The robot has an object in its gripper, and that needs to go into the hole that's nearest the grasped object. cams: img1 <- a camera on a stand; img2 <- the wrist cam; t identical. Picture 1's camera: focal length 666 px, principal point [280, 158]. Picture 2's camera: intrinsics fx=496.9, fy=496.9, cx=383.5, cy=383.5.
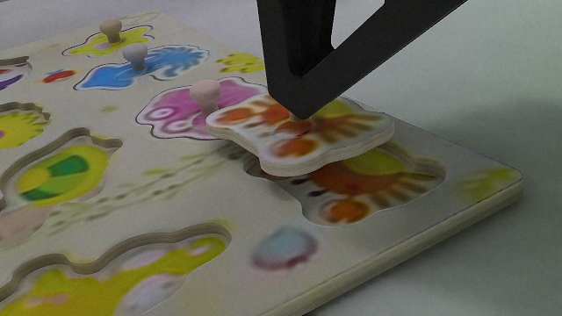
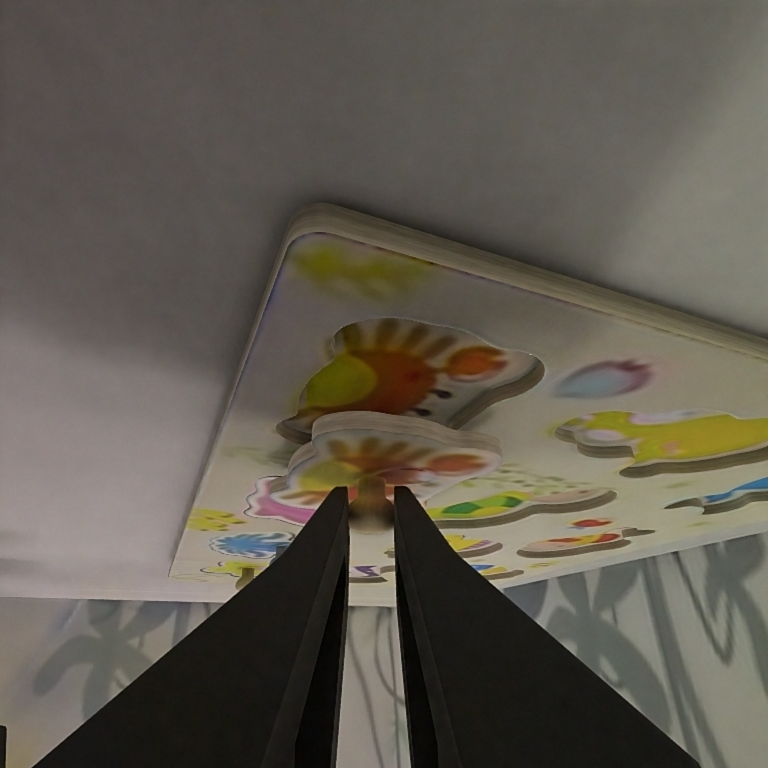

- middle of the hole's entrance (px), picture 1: [338, 168]
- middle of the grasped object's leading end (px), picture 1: [295, 129]
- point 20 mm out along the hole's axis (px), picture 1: [329, 106]
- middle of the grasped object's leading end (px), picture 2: [377, 467]
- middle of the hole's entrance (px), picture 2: [399, 406]
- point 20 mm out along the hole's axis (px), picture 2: [402, 495]
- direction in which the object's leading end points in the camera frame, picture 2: [0.00, -0.87, 0.49]
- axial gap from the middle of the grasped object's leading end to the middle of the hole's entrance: 7.8 mm
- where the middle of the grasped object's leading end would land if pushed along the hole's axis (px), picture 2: [376, 438]
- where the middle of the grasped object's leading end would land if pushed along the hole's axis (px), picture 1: [299, 151]
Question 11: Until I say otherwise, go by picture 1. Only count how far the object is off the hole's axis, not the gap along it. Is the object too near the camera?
No
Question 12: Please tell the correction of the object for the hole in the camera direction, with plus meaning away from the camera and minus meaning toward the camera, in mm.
-14.9 mm
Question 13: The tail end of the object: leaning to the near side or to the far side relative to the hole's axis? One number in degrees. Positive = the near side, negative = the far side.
-1
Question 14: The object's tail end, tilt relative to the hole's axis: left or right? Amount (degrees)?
0°
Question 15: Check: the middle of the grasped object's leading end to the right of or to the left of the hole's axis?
left
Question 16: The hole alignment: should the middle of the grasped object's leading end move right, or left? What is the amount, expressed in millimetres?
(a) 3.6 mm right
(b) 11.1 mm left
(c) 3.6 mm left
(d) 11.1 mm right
d
